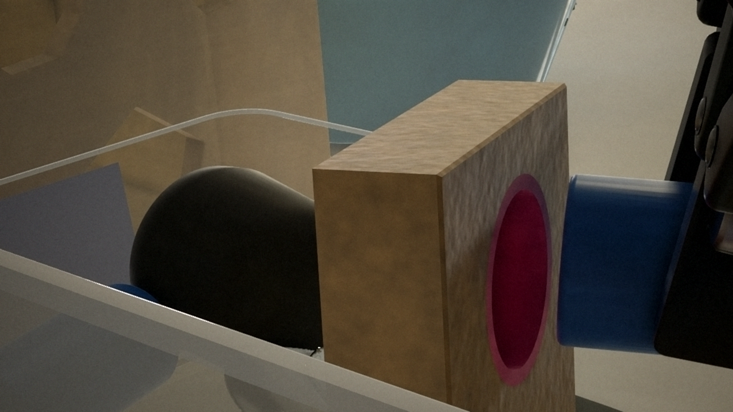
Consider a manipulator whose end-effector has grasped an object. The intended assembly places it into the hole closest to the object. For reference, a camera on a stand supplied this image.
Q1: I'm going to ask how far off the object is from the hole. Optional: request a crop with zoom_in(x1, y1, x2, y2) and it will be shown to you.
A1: zoom_in(380, 60, 730, 410)
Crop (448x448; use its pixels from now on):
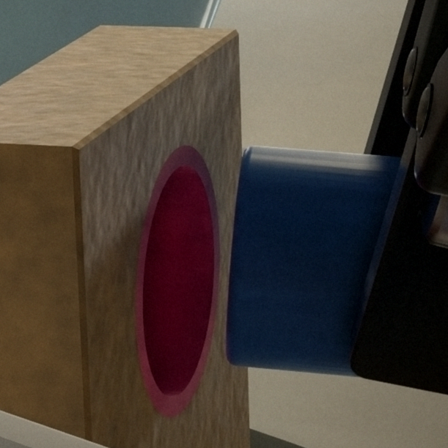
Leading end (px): (235, 254)
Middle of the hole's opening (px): (180, 281)
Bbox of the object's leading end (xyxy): [224, 145, 245, 364]
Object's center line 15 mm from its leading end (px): (351, 264)
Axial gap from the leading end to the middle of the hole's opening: 5.9 mm
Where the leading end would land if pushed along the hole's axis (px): (191, 252)

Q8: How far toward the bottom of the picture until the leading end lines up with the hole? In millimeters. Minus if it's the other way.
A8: 3.9

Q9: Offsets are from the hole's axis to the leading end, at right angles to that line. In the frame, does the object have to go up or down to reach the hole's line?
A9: It has to go down in the frame.

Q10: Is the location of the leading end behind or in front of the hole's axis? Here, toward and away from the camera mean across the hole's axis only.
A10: Behind

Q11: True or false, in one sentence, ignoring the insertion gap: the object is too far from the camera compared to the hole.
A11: True, it is too far from the camera.

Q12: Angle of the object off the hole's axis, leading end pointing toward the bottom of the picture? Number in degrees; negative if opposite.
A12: -1.2

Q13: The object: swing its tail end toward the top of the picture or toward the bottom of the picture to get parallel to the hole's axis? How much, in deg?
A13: Up, 1.2°

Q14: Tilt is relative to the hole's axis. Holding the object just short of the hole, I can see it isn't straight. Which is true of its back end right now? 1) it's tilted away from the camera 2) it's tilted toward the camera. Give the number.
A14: 1

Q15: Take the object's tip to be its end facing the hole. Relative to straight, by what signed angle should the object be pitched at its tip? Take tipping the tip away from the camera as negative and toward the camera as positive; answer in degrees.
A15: -13.9°
